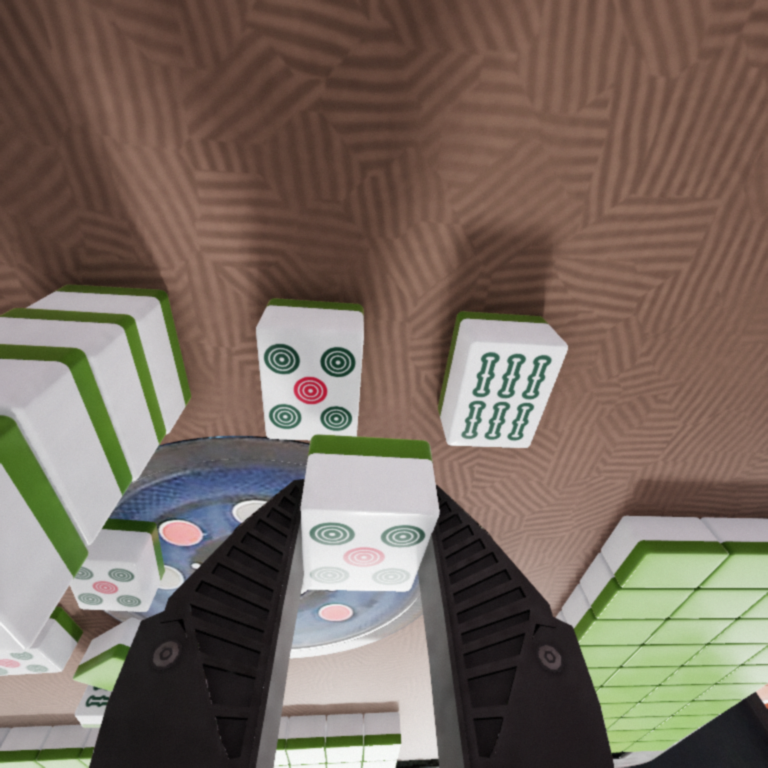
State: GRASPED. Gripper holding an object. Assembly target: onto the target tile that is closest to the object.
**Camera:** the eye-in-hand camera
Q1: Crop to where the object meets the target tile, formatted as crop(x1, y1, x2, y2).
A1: crop(110, 250, 540, 680)
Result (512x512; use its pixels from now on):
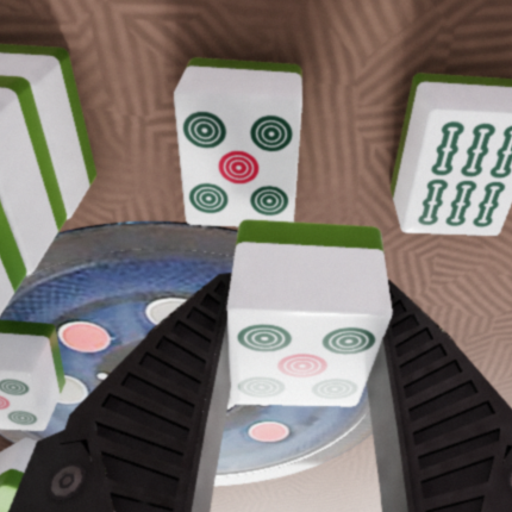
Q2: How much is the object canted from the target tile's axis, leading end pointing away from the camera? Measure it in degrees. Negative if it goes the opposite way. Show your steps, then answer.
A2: If it were straight, the object would be seen about 48° from end-on
It's seen about 55° from end-on
Its rear end leans 55 - 48 = 7° away from the camera, so its leading end points towards the camera
So: -7
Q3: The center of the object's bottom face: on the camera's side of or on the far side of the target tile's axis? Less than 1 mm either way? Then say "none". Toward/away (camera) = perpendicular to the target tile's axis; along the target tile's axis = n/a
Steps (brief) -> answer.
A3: Leading end at (303, 278), target tile at (239, 168)
Gap along the axis ≈ 26.4 mm
Pushed straight on, it lands at (302, 217)
Its miss has a component of 45.0 px away from the camera
Scale that way ≈ 2.48 px/mm
Offset = 45.0 / 2.48 = 18.1 mm
So: Far side
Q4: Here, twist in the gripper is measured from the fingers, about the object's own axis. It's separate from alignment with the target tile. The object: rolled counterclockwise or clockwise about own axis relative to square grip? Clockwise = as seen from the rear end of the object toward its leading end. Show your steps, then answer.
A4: Across its leading end, its midline runs from (239, 275) to (365, 281)
Square in the fingers, that would run from (239, 277) to (365, 280)
So it's rolled about 2° clockwise
So: Clockwise
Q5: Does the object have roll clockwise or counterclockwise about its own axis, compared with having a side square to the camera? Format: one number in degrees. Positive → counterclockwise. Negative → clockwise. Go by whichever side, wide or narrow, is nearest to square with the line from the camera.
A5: -4
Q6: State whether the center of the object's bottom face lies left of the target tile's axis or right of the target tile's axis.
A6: Right
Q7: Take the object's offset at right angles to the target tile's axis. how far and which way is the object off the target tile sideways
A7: 21.1 mm right
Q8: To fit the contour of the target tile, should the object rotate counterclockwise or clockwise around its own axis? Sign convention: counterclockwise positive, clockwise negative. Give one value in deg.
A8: +1
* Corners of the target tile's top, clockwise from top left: (171, 89), (302, 98), (293, 230), (185, 227)
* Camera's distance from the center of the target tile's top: 14.5 cm
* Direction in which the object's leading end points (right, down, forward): [-0.03, -0.66, 0.76]
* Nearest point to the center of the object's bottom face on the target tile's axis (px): (228, 226)
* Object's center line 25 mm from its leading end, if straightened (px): (304, 358)
